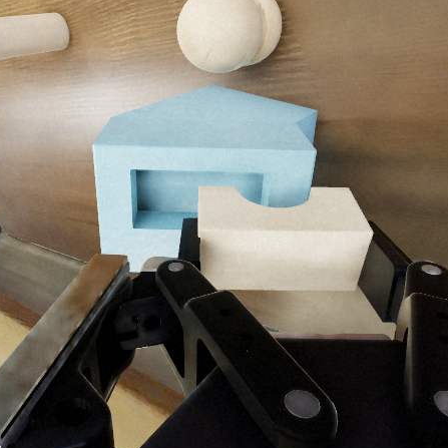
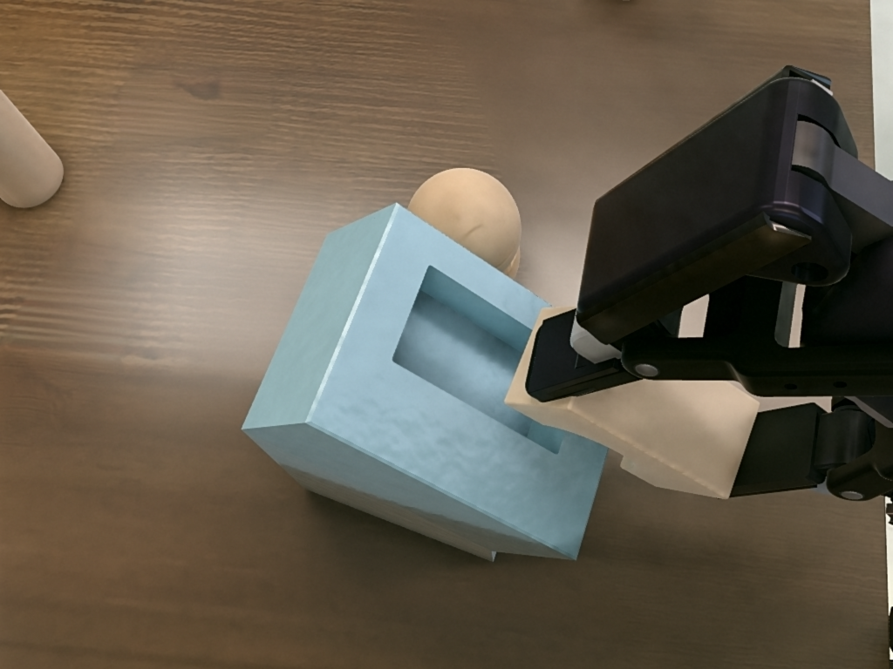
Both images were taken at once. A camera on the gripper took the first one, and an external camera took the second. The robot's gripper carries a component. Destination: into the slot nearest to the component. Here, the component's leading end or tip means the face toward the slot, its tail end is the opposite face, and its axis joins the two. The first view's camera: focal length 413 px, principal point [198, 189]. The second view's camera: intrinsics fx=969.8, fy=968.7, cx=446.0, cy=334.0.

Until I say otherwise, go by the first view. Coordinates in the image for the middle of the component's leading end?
[270, 214]
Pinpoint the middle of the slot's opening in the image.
[199, 201]
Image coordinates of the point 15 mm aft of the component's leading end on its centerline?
[275, 237]
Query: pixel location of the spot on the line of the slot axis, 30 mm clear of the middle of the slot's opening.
[200, 237]
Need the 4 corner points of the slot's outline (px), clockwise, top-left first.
[130, 169], [271, 173], [264, 232], [132, 228]
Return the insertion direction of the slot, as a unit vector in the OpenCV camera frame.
[-0.01, -0.43, 0.90]
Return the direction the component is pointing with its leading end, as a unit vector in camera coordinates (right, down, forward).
[0.00, -0.55, 0.84]
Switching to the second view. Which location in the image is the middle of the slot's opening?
[495, 362]
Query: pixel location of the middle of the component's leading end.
[600, 400]
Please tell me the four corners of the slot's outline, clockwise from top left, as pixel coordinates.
[429, 263], [586, 364], [557, 455], [391, 360]
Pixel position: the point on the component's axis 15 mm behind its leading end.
[635, 403]
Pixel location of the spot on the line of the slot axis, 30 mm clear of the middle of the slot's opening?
[564, 351]
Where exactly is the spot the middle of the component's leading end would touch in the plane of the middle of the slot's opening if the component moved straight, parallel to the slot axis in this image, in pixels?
[570, 403]
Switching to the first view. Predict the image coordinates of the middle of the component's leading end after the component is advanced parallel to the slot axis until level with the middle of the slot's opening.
[265, 200]
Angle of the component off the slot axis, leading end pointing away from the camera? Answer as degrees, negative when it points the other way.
-7
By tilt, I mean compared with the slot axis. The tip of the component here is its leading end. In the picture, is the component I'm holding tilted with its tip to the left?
No
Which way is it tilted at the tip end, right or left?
right
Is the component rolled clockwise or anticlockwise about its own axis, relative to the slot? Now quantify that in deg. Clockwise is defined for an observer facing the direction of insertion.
1° anticlockwise
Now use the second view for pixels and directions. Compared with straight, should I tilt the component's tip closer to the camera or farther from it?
Closer to the camera.
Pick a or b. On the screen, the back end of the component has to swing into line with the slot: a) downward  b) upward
b
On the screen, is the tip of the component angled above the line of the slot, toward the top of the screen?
Yes
